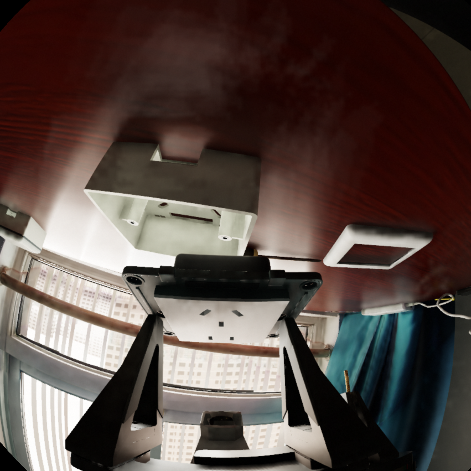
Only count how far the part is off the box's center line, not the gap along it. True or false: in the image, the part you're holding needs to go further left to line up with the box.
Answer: True

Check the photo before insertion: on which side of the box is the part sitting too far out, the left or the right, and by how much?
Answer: The right, 32.8 mm

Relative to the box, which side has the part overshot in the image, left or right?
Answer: Right

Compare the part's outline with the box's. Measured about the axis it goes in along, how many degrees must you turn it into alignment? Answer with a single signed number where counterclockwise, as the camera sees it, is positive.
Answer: -2 degrees

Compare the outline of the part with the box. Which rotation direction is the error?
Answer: Counterclockwise

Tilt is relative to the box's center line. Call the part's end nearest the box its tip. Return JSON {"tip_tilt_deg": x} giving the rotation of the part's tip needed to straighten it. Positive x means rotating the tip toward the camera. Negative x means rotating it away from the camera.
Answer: {"tip_tilt_deg": 20}

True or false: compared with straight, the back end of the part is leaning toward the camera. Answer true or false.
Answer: true

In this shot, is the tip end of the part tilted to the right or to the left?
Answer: It's tilted to the left.

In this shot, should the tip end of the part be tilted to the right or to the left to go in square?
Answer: It should be tilted to the right.
